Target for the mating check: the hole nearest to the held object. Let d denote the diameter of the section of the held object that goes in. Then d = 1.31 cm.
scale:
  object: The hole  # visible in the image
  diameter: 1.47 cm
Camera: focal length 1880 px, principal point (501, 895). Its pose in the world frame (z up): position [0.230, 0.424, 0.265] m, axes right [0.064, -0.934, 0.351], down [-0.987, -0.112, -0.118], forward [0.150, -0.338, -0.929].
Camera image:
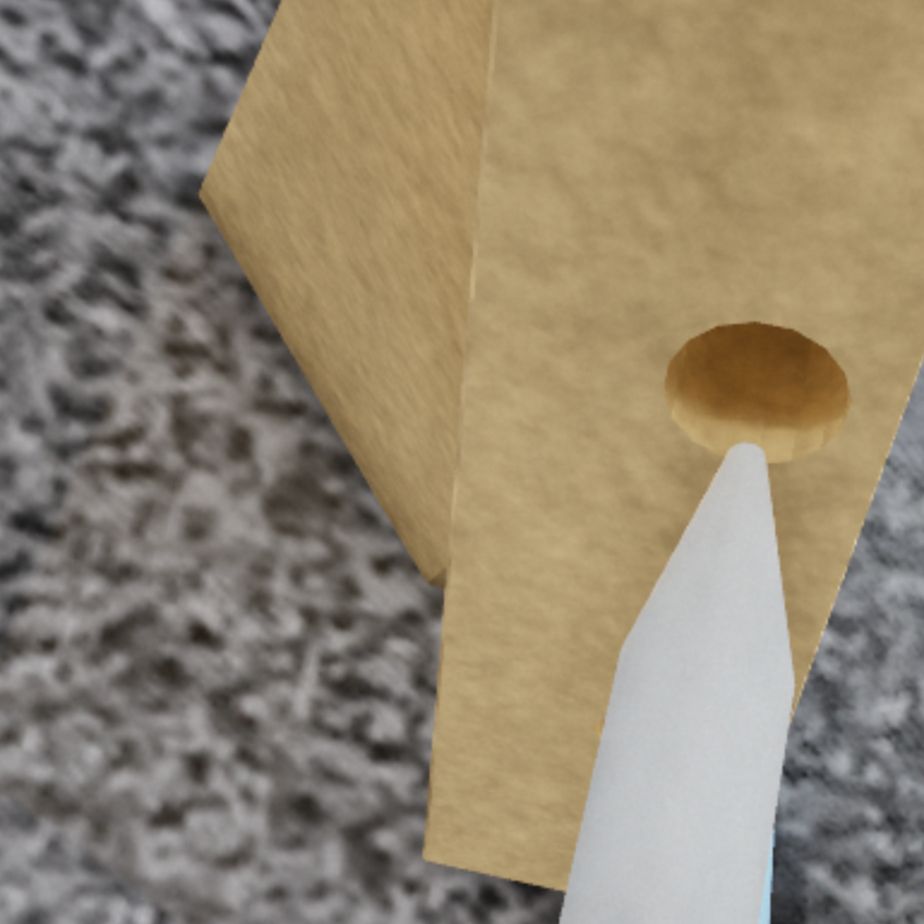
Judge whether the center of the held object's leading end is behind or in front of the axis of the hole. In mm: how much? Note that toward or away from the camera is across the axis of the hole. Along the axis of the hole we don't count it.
Behind, 2.2 mm
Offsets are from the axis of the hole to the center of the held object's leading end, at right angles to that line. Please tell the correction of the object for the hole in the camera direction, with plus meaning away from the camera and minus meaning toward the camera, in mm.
-2.2 mm
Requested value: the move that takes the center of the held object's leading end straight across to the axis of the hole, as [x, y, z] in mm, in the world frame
[0.8, 0.9, 1.8]
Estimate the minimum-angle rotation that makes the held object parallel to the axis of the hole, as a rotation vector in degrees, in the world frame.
[0, 1, -1]
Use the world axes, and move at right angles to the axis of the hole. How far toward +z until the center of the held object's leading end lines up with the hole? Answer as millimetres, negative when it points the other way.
1.8
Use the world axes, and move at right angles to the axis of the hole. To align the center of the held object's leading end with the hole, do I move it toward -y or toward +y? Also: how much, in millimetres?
+y, 0.9 mm
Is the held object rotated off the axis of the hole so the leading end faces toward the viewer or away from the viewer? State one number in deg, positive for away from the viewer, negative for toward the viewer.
-1
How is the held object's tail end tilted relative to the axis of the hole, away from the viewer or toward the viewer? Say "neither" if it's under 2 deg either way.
neither
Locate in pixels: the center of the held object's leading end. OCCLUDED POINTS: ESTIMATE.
(746, 456)
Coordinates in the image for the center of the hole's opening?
(756, 395)
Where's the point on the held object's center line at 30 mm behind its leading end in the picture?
(688, 765)
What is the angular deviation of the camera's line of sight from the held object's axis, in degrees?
47 deg
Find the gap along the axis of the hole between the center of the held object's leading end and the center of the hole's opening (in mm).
4.5 mm
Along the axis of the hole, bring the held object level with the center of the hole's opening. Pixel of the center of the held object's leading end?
(754, 415)
